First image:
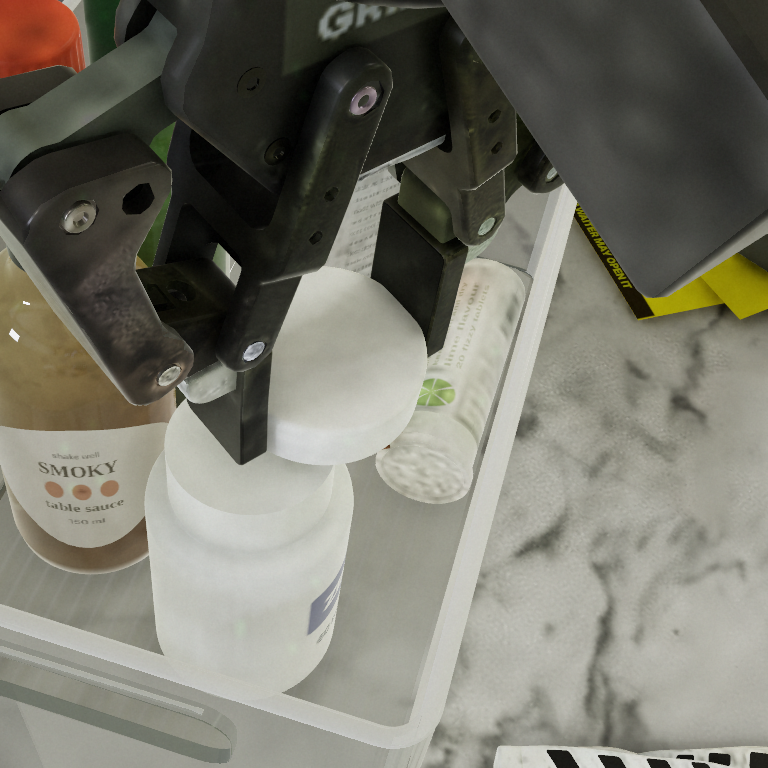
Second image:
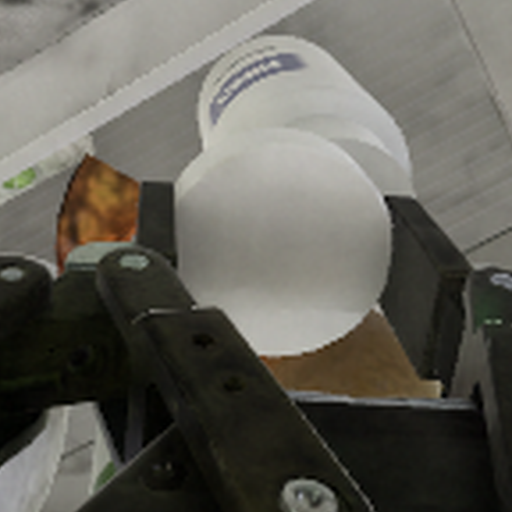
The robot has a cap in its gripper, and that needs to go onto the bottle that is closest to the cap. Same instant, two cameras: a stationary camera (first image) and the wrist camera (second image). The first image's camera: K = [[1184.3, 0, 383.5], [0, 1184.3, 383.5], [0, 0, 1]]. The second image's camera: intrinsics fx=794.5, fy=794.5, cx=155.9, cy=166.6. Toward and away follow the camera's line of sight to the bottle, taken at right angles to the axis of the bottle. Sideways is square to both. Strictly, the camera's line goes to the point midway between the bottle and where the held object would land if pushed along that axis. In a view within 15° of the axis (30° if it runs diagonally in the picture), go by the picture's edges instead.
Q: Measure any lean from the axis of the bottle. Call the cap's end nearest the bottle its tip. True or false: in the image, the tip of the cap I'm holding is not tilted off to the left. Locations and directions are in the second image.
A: False
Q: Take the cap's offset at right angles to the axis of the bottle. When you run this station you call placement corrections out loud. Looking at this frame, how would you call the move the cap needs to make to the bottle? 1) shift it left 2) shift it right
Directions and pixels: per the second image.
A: 2
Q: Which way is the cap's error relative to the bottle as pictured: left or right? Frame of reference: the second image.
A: Left
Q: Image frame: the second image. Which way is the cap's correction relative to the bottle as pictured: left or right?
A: Right
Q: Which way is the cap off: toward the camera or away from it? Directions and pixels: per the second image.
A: Toward the camera, 10 mm.
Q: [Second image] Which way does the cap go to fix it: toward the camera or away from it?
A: Away from the camera, 10 mm.
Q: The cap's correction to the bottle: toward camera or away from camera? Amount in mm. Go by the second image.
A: Away from camera, 10 mm.
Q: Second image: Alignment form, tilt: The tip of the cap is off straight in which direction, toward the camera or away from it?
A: The tip is off straight by 4° away from the camera.
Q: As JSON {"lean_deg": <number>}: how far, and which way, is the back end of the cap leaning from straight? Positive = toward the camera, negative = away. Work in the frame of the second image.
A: {"lean_deg": 4}
